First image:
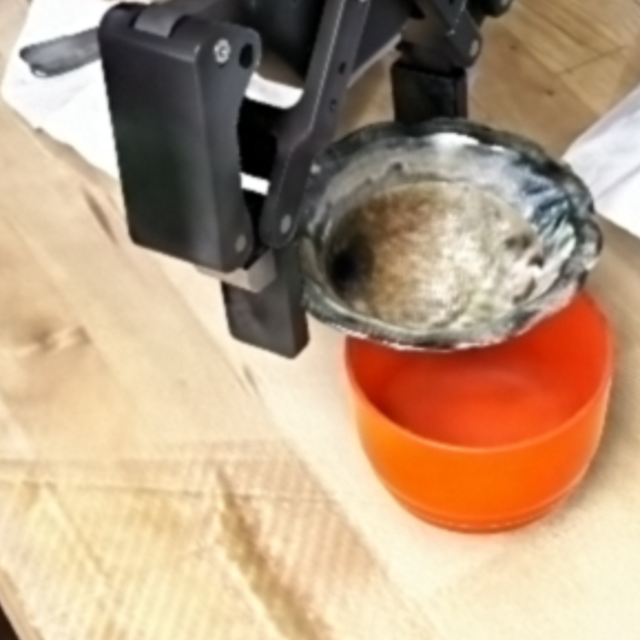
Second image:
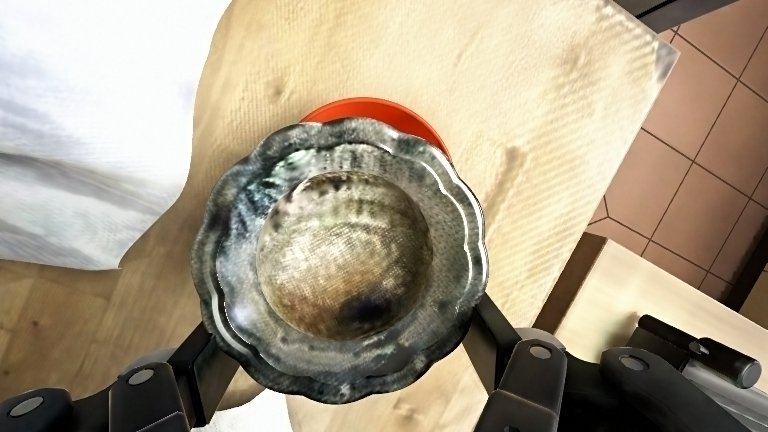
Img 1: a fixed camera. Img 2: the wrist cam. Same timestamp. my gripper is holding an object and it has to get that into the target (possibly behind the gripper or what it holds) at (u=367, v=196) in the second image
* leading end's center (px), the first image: (435, 300)
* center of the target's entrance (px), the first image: (479, 346)
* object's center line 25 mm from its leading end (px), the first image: (435, 234)
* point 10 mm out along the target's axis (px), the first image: (479, 321)
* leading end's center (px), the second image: (346, 246)
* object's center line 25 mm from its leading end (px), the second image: (348, 264)
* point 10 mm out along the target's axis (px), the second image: (370, 199)
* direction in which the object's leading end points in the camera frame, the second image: [-0.14, -0.14, 0.98]
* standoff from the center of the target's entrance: 0.7 mm
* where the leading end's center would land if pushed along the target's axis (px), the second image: (346, 245)
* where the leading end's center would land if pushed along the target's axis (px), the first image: (435, 301)

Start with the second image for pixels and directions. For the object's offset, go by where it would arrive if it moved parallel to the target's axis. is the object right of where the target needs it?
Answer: no

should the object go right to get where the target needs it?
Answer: yes

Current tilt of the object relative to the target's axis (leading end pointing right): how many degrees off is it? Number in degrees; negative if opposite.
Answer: +1

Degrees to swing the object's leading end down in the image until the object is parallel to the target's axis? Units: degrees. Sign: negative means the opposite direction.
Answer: -1

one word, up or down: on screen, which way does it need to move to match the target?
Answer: up
